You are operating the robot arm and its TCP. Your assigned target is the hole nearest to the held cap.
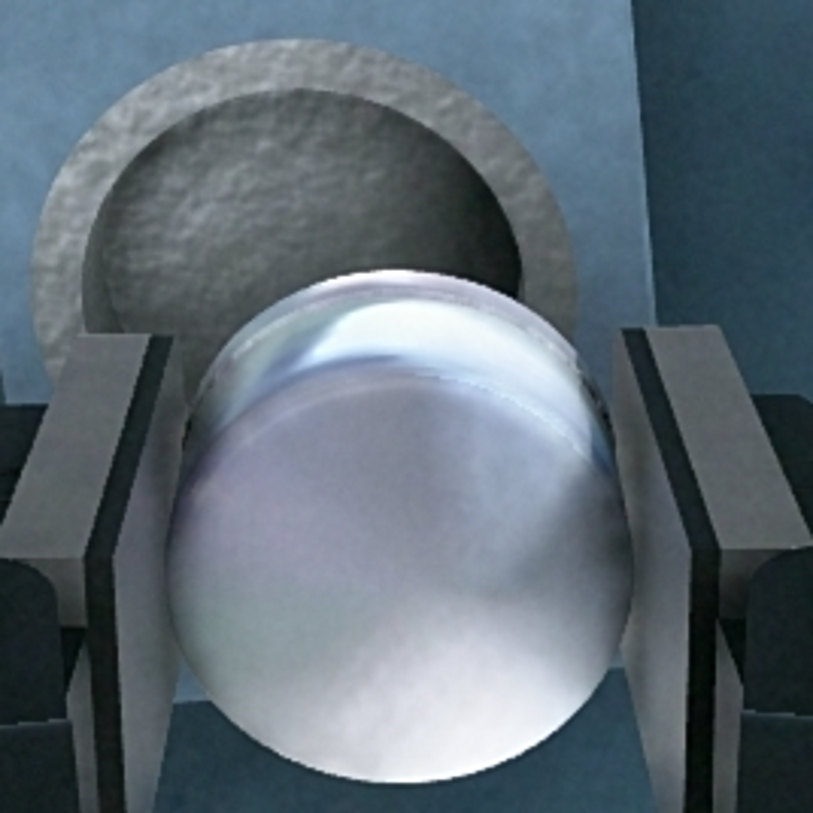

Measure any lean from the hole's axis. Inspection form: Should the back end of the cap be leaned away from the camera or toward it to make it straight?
The back end should be leaned 2° toward the camera.
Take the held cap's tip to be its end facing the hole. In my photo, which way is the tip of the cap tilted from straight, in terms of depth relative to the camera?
Toward the camera
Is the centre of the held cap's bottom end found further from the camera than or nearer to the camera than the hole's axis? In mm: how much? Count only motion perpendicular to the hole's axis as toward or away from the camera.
3 mm further
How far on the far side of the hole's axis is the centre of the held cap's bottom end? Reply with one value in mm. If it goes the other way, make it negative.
3
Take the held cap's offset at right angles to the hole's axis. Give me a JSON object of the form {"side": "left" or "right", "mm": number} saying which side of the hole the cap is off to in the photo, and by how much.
{"side": "right", "mm": 9}
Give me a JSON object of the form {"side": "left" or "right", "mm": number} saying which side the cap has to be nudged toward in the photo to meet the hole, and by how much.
{"side": "left", "mm": 9}
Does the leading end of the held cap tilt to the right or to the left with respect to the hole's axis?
Left
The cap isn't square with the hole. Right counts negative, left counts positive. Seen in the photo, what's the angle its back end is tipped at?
-2°
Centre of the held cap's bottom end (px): (399, 459)
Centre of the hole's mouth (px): (302, 299)
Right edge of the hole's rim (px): (523, 329)
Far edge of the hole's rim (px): (276, 502)
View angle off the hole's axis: 20°
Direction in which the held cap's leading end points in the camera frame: [0.02, -0.31, 0.95]
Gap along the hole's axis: 22 mm
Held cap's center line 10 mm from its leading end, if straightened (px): (395, 518)
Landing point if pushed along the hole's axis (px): (406, 349)
